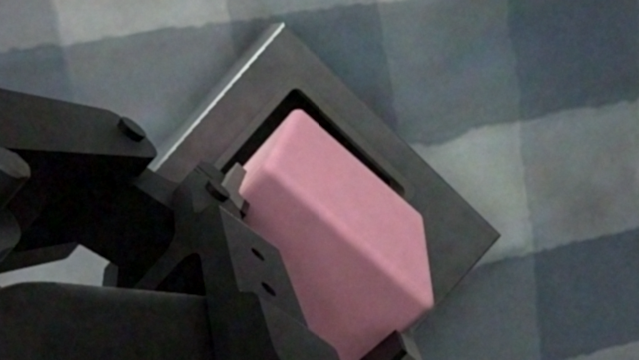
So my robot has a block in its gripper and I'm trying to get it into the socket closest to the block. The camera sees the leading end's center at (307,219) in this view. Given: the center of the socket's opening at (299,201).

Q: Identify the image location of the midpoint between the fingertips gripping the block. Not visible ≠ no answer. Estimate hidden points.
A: (291,267)
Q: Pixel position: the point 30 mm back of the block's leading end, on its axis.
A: (293,267)
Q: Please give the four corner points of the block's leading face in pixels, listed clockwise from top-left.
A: (297,105), (425,216), (315,319), (194,221)
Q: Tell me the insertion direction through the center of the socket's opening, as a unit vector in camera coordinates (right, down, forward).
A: [-0.23, -0.21, 0.95]
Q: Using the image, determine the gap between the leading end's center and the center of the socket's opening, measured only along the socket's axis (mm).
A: 11 mm
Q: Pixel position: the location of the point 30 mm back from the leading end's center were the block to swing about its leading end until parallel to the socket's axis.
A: (333,251)
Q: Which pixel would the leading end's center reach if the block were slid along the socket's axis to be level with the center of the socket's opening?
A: (299,209)
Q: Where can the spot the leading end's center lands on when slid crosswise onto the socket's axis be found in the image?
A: (307,210)
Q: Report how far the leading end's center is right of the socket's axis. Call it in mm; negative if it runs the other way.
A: 0
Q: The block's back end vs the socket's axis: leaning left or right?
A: left
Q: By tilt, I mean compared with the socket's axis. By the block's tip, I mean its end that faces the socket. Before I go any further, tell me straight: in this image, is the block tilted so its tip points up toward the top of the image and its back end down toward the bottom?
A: Yes
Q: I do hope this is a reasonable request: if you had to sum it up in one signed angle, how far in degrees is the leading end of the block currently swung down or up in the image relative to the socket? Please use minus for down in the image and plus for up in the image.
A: +8°
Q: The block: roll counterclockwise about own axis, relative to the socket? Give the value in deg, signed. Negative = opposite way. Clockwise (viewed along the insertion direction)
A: 3
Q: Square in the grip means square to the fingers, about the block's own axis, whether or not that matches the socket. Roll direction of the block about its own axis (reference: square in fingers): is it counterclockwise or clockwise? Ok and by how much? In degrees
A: counterclockwise, 1 degree
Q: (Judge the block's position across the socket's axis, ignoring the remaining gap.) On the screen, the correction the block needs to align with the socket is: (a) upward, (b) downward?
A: (a) upward
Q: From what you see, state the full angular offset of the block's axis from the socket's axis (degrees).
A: 21 degrees
